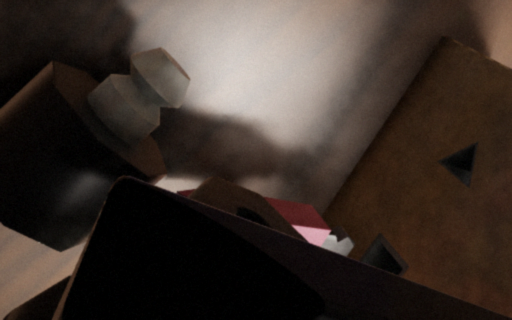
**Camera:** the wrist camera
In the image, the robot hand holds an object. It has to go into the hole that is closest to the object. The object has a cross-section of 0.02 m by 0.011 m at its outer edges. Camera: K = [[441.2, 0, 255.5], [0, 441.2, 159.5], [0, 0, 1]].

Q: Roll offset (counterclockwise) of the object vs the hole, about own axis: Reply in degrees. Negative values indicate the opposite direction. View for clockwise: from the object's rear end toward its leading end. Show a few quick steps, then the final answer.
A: Across its leading end, its midline runs from (335, 261) to (352, 236)
Matched to the hole, that would run from (335, 261) to (353, 236)
So it's rolled about 2° counterclockwise
Answer: +2

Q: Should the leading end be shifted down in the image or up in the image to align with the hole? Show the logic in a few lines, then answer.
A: Leading end at (344, 249), hole at (370, 278)
Gap along the axis ≈ 12.6 mm
Pushed straight in, it lands at (372, 252)
Its miss has a component of 26.1 px up in the image
Scale that way ≈ 3.28 px/mm
Offset = 26.1 / 3.28 = 8.0 mm
Answer: Down

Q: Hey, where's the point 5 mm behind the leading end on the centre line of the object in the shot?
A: (332, 247)

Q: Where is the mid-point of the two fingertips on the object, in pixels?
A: (214, 223)

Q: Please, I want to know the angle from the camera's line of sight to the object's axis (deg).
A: 43 degrees

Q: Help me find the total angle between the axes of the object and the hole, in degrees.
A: 1 degree
